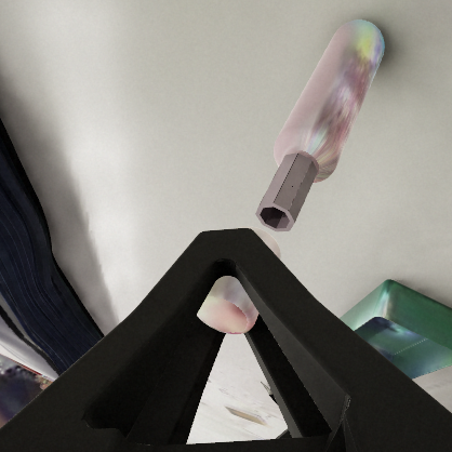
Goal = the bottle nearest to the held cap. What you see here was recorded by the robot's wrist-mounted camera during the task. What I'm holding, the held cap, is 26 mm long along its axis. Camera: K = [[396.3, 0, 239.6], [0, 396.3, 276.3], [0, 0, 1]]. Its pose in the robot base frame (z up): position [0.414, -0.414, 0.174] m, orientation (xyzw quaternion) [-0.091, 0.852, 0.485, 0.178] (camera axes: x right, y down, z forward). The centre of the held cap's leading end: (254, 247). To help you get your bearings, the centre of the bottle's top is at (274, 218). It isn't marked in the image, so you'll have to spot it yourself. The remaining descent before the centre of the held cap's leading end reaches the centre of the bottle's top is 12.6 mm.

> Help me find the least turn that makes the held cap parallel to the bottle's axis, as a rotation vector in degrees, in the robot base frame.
[-11, 3, 0]

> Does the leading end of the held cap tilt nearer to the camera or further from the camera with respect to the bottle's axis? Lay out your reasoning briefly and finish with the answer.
If it were straight, the held cap would be seen about 57° from end-on
It's seen about 46° from end-on
Its tail end leans 57 - 46 = 11° nearer to the camera, so its leading end points further from the camera
=> Further

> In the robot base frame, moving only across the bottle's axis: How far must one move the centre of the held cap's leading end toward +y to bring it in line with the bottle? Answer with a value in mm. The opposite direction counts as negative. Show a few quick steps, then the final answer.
Move to the right ≈ 1.7 mm, along [-0.97, 0.24, 0.00]
Move further from the camera ≈ -0.1 mm, along [0.24, 0.97, 0.00]
y: 1.7 × 0.24 + -0.1 × 0.97 = 0.3 mm
=> 0.3

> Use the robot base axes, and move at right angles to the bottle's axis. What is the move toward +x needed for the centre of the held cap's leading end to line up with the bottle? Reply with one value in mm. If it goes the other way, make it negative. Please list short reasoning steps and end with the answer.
Move to the right ≈ 1.7 mm, along [-0.97, 0.24, 0.00]
Move further from the camera ≈ -0.1 mm, along [0.24, 0.97, 0.00]
x: 1.7 × -0.97 + -0.1 × 0.24 = -1.7 mm
=> -1.7

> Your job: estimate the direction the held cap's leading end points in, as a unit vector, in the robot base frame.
[0.06, 0.20, -0.98]

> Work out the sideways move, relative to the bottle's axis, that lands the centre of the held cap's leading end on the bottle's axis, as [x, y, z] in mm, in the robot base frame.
[-1.7, 0.3, 0.0]

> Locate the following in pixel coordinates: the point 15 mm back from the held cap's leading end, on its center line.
(236, 284)

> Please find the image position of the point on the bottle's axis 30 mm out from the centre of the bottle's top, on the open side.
(235, 299)

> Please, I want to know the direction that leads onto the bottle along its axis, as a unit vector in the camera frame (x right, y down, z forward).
[0.39, -0.79, 0.47]

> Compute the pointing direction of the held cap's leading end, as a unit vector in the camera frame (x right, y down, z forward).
[0.33, -0.69, 0.64]

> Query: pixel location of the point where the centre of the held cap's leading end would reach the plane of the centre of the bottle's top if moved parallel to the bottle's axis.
(269, 215)

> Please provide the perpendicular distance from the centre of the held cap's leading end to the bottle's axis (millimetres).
1.7
